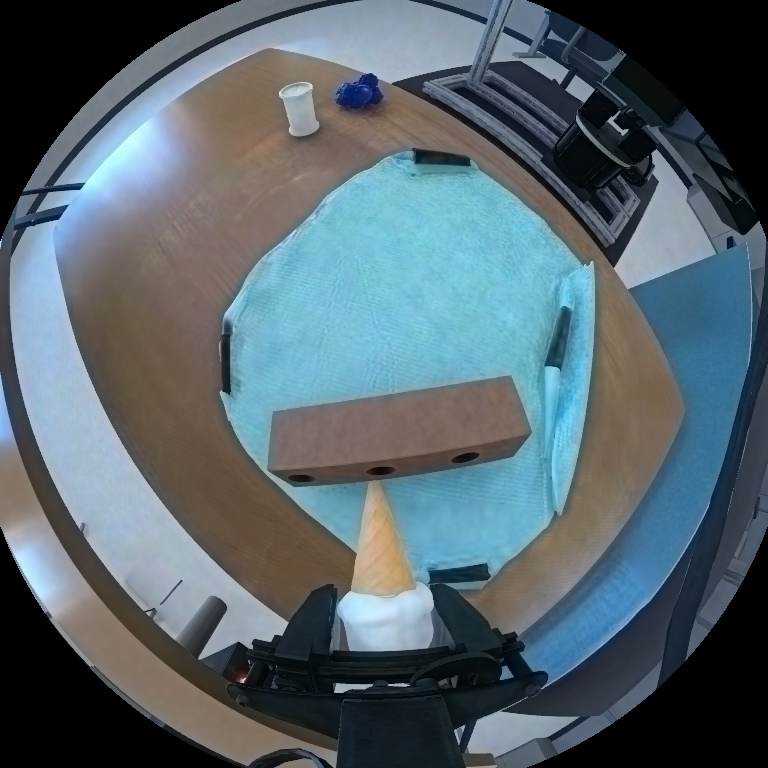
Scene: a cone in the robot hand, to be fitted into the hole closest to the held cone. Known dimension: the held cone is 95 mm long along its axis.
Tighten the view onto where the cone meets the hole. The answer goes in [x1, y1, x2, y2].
[280, 430, 430, 580]
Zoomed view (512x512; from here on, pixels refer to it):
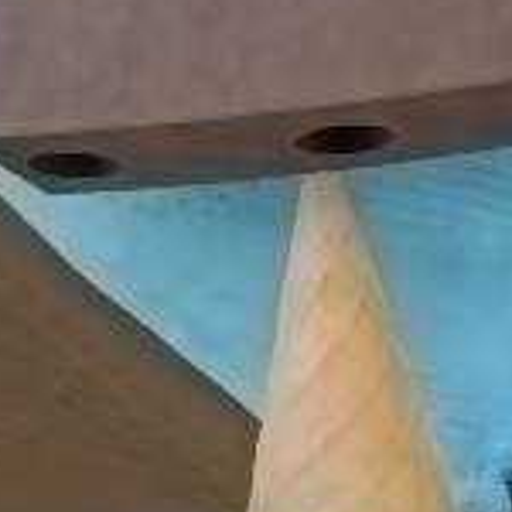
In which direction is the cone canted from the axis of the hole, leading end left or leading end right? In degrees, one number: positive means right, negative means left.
0
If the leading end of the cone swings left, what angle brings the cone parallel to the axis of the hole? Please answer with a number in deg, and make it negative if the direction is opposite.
0
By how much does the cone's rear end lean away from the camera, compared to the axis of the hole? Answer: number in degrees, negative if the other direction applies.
2
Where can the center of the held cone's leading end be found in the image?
[321, 172]
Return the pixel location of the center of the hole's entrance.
[345, 140]
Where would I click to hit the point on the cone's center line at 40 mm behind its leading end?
[345, 453]
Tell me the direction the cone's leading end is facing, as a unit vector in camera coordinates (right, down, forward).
[-0.09, -0.84, 0.54]
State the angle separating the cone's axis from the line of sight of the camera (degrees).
77 degrees
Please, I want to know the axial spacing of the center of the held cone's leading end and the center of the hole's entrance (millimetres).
4 mm
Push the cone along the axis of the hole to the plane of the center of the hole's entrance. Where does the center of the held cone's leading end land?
[318, 145]
